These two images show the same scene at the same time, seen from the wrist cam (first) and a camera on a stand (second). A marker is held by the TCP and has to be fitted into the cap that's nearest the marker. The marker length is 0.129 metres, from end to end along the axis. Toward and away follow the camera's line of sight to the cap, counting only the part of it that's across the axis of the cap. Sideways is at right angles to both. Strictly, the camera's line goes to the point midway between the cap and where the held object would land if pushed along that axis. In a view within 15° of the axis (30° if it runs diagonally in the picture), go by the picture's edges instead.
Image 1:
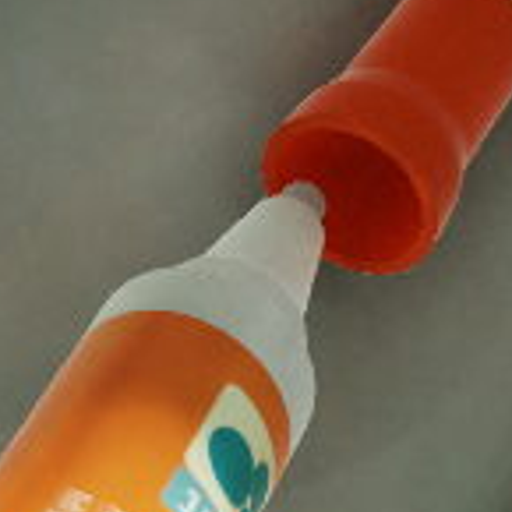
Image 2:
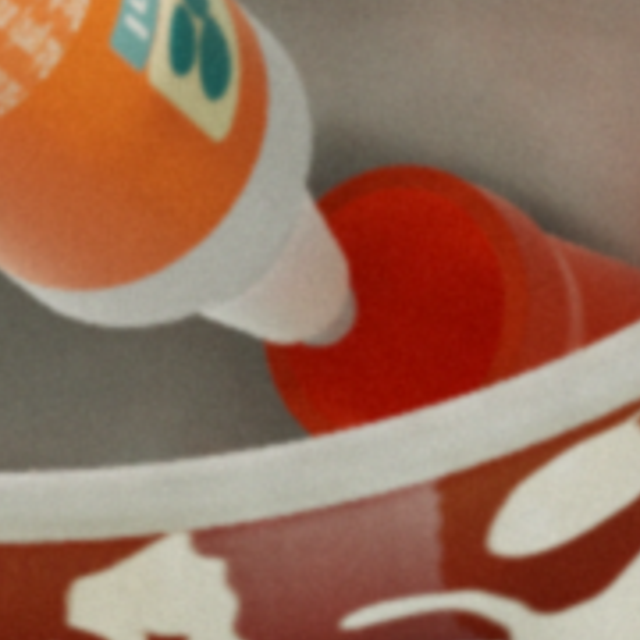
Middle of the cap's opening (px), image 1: [348, 196]
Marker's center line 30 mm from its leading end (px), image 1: [178, 410]
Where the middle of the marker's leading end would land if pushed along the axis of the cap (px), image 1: [313, 188]
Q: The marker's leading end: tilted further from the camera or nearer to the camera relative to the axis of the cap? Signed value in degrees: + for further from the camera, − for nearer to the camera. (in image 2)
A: +6
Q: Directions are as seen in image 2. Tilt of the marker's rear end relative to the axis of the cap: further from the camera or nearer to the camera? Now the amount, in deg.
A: Nearer, 6°
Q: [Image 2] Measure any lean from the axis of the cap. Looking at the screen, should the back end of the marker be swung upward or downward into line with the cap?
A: downward
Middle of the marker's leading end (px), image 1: [306, 197]
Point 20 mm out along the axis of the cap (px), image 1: [230, 357]
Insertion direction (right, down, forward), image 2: [0.57, 0.14, 0.81]
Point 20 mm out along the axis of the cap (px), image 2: [188, 256]
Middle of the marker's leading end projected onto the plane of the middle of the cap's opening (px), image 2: [340, 319]
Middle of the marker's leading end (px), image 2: [328, 316]
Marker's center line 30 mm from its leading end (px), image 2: [104, 123]
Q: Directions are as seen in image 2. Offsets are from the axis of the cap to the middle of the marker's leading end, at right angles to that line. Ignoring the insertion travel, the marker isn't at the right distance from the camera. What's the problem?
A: It's too far from the camera.
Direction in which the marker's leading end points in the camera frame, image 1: [0.32, -0.38, 0.87]
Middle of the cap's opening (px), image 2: [392, 313]
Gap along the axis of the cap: 1.3 mm
